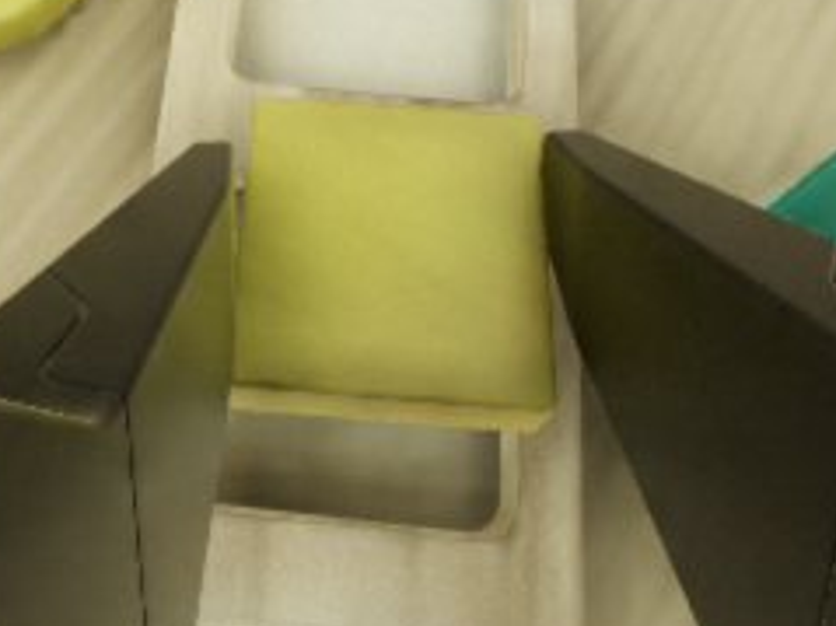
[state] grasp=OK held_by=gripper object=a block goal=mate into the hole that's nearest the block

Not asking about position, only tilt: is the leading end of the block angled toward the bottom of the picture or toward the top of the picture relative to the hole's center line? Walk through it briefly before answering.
Leading end at (384, 273)
10 mm back along its center line: (392, 239)
If it were straight, that would be at (391, 258)
The difference has a component of 18.9 px toward the top of the picture
At about 9.9 px/mm, that's 18.9 / 9.9 = 1.9 mm
Its back end leans asin(1.9 / 10) = 11° that way, so its leading end points toward the bottom of the picture
Final answer: down

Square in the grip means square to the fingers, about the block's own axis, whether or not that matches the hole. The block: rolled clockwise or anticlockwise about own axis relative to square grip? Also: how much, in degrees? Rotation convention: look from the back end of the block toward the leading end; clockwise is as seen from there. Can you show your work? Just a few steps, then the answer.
Across its leading end, its midline runs from (242, 262) to (528, 284)
Square in the fingers, that would run from (241, 278) to (526, 268)
So it's rolled about 6° clockwise
Final answer: clockwise, 6°

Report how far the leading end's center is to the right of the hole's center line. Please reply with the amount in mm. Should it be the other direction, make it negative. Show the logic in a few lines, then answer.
Leading end at (384, 273), hole at (353, 341)
Gap along the axis ≈ 11.6 mm
Pushed straight in, it lands at (377, 288)
Its miss has a component of 26.3 px to the right
Scale that way ≈ 8.35 px/mm
Offset = 26.3 / 8.35 = 3.1 mm
Final answer: +3.1

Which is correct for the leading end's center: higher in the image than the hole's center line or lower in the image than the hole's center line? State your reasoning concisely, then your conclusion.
Leading end at (384, 273), hole at (353, 341)
Gap along the axis ≈ 11.6 mm
Pushed straight in, it lands at (377, 288)
Its miss has a component of 53.1 px toward the top of the picture
Scale that way ≈ 8.65 px/mm
Offset = 53.1 / 8.65 = 6.1 mm
Final answer: higher
